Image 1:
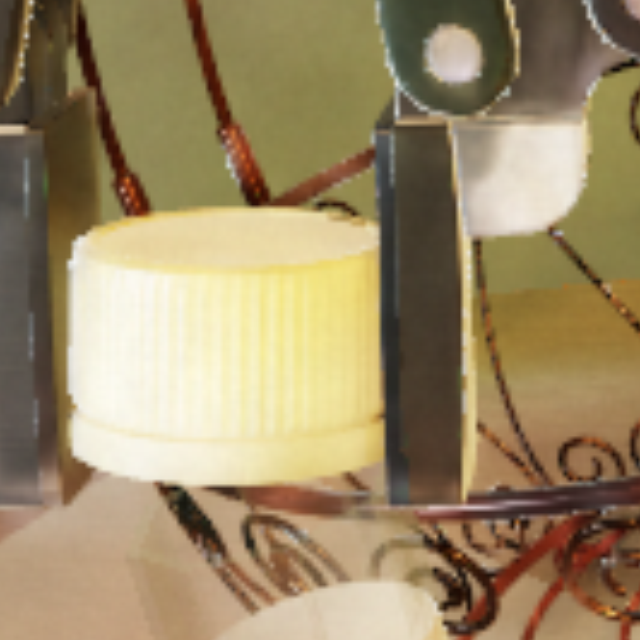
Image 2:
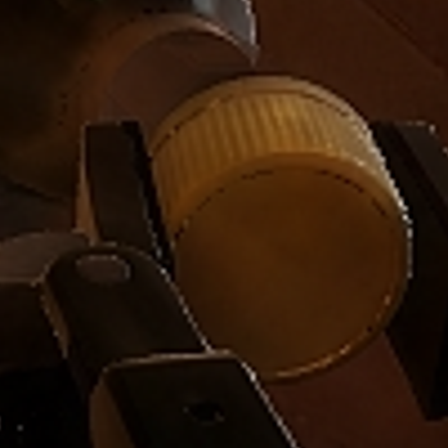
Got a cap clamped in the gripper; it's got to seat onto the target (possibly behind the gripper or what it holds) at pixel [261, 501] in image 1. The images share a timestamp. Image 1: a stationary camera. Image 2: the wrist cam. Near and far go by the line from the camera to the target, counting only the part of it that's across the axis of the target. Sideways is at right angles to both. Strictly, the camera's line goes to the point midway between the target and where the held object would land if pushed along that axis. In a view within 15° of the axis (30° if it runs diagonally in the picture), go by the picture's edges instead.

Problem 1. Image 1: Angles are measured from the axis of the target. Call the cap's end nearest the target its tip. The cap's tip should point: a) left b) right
b

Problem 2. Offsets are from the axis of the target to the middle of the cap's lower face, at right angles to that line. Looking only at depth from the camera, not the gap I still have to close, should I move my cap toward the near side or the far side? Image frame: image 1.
Toward the near side.

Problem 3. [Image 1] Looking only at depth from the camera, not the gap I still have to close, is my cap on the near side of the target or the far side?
It's on the far side.

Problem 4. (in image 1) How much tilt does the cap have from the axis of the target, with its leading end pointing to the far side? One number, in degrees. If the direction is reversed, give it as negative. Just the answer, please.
-4
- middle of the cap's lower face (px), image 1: (239, 436)
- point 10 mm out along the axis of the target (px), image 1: (231, 408)
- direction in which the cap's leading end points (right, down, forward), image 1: [-0.01, 0.99, 0.14]
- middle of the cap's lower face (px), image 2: (257, 196)
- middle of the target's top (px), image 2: (233, 157)
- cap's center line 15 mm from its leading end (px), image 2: (275, 256)
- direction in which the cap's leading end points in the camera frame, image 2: [0.04, -0.46, 0.89]
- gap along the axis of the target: 6 mm
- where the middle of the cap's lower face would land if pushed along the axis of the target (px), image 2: (239, 181)
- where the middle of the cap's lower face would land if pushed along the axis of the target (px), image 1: (256, 489)

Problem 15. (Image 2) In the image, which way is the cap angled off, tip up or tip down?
Tip up

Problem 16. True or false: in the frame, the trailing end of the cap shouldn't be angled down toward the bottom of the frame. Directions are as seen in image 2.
True
